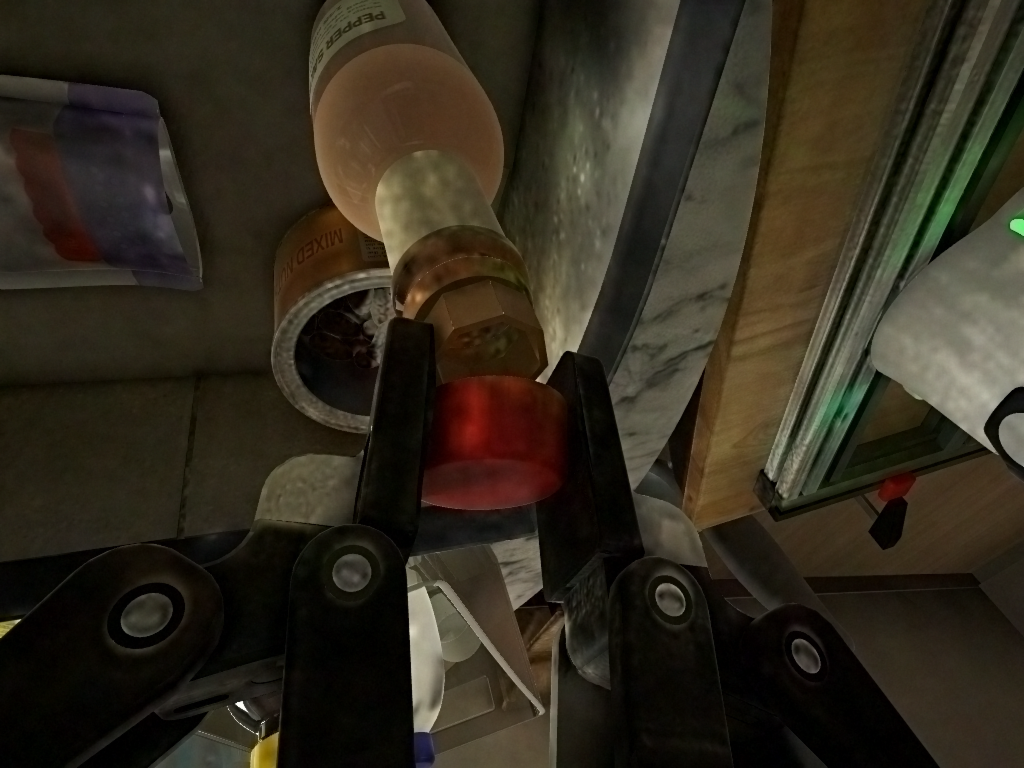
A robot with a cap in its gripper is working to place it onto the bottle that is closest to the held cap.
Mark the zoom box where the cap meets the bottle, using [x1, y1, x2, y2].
[320, 190, 600, 470]
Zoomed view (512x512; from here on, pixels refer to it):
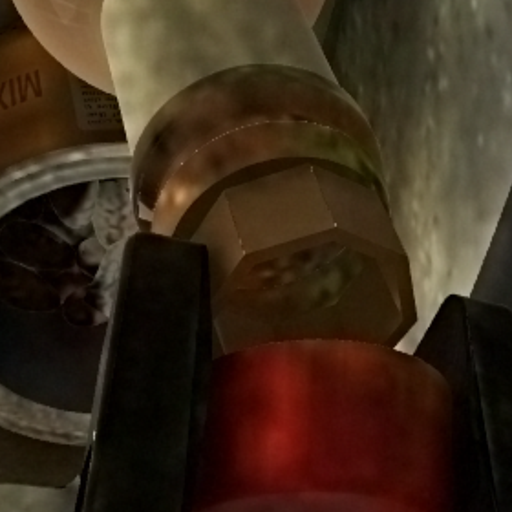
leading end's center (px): (310, 406)
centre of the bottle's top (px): (312, 320)
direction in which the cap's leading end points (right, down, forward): [-0.03, -0.85, 0.52]
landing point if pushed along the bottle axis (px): (297, 368)

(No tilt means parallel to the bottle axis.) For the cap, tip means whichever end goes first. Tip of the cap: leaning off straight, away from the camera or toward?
Toward

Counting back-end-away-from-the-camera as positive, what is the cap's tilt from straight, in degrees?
11 degrees

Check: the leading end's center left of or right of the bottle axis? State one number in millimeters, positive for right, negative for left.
-3

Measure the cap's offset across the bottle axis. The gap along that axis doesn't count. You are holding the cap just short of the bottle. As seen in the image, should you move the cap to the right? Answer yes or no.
Yes

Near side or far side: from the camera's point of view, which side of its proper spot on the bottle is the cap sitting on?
Far side

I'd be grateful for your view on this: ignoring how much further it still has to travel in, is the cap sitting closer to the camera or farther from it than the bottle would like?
farther
